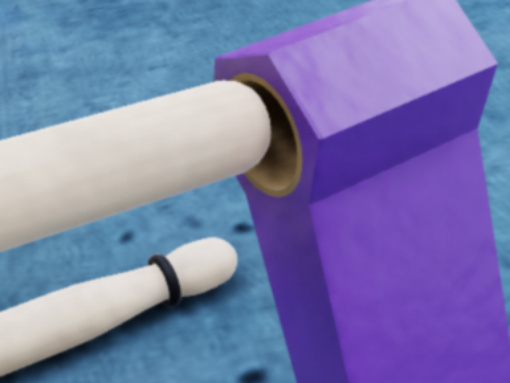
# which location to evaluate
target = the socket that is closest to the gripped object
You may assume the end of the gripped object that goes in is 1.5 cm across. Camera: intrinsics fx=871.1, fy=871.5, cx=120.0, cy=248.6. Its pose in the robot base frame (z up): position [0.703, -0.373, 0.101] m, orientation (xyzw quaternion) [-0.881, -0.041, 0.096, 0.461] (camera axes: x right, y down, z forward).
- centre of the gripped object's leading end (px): (254, 120)

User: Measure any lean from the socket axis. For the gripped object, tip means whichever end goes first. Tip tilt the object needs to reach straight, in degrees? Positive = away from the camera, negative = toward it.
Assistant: -3°

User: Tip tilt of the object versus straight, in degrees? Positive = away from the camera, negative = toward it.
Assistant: +3°
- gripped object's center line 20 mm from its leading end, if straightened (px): (149, 162)
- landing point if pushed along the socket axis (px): (263, 116)

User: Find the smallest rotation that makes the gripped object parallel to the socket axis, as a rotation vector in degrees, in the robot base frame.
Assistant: [3, -4, 0]
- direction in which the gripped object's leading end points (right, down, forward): [0.87, -0.30, 0.40]

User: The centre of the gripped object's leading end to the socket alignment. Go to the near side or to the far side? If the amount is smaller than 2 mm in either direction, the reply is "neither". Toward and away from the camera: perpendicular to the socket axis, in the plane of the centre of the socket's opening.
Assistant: far side

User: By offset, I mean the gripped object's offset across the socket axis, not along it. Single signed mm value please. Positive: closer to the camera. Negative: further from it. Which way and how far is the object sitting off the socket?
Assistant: 3.1
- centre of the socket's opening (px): (259, 136)
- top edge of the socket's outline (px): (238, 82)

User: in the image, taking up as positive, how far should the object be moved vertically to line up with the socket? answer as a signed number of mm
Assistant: -2.7 mm

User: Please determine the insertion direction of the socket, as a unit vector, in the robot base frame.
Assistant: [0.77, 0.64, 0.00]
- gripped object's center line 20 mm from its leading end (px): (148, 151)
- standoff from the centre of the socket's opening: 0.17 cm
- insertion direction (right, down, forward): [0.86, -0.38, 0.35]

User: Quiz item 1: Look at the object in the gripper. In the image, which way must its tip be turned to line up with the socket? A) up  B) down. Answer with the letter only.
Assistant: A

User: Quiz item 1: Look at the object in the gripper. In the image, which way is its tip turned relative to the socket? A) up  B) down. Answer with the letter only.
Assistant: B

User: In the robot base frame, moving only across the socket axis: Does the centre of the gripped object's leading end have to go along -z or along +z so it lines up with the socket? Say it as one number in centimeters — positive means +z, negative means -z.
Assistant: -0.40
